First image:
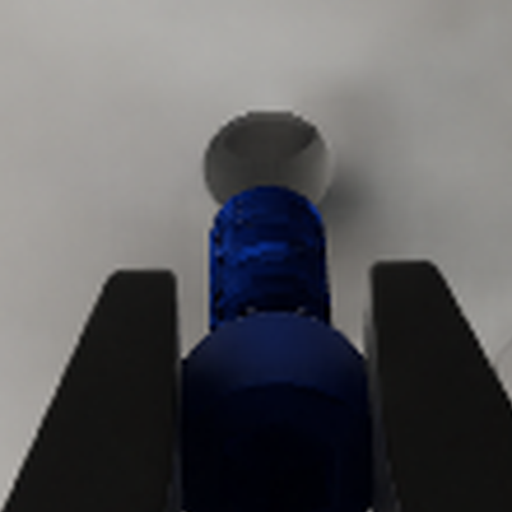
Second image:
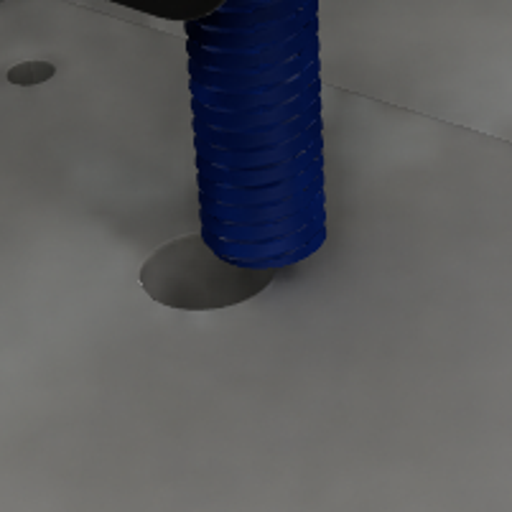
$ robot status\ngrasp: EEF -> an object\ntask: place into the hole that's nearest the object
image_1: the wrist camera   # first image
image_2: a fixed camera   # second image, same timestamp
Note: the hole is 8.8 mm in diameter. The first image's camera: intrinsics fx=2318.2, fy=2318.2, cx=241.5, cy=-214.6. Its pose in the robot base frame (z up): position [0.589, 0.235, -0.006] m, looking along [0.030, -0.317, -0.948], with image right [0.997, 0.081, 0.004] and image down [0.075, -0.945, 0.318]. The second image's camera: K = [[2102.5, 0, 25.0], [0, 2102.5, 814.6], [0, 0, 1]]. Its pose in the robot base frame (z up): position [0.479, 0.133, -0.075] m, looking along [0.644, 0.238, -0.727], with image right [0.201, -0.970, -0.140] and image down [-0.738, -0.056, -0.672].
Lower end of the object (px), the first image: [267, 232]
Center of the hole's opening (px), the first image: [268, 168]
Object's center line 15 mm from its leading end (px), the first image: [272, 350]
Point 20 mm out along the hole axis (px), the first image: [272, 319]
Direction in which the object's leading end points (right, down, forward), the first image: [-0.01, -0.32, 0.95]
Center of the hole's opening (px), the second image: [207, 268]
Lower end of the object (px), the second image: [263, 236]
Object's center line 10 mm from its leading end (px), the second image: [255, 94]
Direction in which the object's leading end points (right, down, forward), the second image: [0.13, 0.68, 0.72]
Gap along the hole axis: 2.3 mm
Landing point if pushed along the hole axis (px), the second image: [265, 266]
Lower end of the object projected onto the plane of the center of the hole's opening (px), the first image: [266, 216]

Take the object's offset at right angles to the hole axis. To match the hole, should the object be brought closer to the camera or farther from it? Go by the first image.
Closer

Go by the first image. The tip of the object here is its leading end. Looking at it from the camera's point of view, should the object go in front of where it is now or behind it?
front

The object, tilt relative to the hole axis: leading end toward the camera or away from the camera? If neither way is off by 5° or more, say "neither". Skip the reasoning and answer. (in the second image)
neither
